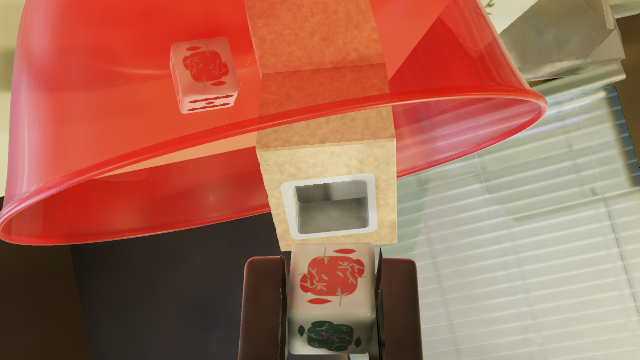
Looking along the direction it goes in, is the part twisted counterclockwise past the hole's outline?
No.
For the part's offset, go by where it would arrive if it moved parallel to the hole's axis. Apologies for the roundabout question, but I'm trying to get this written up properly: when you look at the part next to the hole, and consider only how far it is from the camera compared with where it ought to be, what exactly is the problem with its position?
It's too close to the camera
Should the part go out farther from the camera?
Yes
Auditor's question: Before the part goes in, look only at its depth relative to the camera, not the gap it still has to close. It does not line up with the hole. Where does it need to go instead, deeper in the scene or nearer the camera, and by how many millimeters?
Deeper in the scene, 5.6 mm
